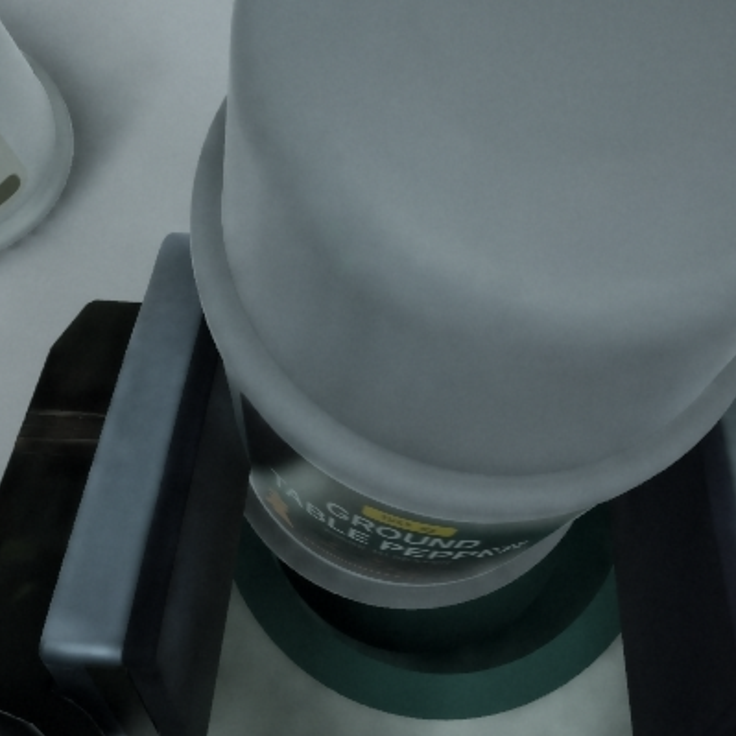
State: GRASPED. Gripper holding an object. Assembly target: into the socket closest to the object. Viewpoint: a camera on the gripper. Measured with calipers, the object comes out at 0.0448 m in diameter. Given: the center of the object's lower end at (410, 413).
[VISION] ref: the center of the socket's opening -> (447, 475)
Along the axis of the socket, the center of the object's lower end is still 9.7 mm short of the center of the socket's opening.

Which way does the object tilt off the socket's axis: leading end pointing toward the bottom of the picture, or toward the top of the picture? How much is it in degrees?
Down, 5 deg

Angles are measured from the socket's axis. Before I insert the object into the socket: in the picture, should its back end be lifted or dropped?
Dropped

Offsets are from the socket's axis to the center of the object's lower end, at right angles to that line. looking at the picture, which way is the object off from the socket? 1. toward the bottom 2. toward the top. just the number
2

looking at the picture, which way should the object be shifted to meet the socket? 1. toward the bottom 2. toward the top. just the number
1

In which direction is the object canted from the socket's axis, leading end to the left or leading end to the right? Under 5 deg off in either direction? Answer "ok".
ok

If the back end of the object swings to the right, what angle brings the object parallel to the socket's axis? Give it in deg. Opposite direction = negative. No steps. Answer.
1

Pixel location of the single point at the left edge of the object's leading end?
(217, 410)

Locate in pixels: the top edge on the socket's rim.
(446, 293)

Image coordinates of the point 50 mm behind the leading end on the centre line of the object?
(491, 213)

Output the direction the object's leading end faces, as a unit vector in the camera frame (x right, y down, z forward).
[-0.11, 0.30, 0.95]

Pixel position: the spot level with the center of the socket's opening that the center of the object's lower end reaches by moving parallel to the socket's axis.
(401, 426)

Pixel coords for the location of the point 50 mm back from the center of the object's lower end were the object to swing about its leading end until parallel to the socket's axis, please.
(508, 278)
